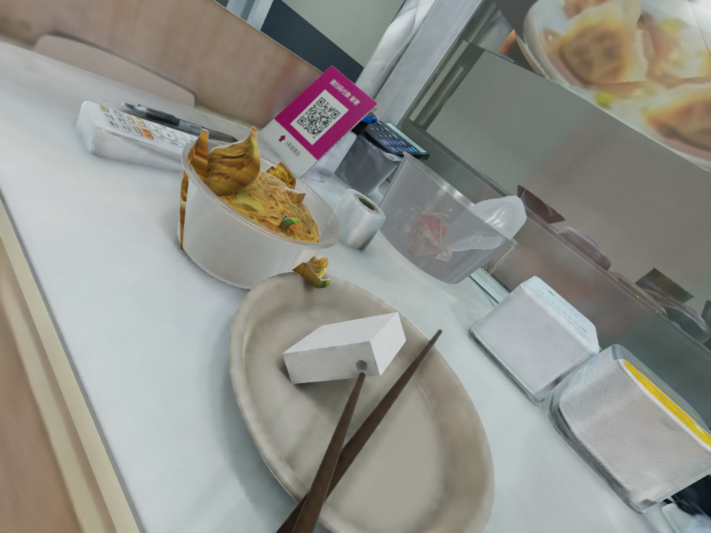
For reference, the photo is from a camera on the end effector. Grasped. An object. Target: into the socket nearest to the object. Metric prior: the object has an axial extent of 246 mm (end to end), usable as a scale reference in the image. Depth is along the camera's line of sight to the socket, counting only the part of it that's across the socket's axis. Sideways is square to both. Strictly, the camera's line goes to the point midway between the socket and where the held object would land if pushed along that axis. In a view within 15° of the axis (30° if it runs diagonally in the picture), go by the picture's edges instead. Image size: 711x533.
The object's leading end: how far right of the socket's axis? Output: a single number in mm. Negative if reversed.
3.4
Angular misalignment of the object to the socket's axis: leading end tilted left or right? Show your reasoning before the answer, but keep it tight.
Leading end at (362, 374)
50 mm back along its center line: (339, 435)
If it were straight, that would be at (316, 430)
The difference has a component of 20.7 px right
At about 2.49 px/mm, that's 20.7 / 2.49 = 8.3 mm
Its tail end leans asin(8.3 / 50) = 10° that way, so its leading end points left
Answer: Left
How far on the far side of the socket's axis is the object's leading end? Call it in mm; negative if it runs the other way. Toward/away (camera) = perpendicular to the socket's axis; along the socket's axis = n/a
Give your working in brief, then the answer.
Leading end at (362, 374), socket at (361, 365)
Gap along the axis ≈ 1.6 mm
Pushed straight in, it lands at (364, 372)
Its miss has a component of 3.6 px farther from the camera
Scale that way ≈ 1.5 px/mm
Offset = 3.6 / 1.5 = 2.4 mm
Answer: 2.4
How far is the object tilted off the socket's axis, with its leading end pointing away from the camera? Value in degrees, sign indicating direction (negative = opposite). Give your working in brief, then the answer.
Leading end at (362, 374)
50 mm back along its center line: (339, 435)
If it were straight, that would be at (316, 430)
The difference has a component of 11.1 px closer to the camera
At about 1.8 px/mm, that's 11.1 / 1.8 = 6.2 mm
Its tail end leans asin(6.2 / 50) = 7° that way, so its leading end points farther from the camera
Answer: 7
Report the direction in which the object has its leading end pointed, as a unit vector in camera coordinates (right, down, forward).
[0.21, -0.20, 0.96]
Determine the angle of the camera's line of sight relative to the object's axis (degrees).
31
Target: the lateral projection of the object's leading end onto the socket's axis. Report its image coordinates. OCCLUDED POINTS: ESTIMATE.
(360, 367)
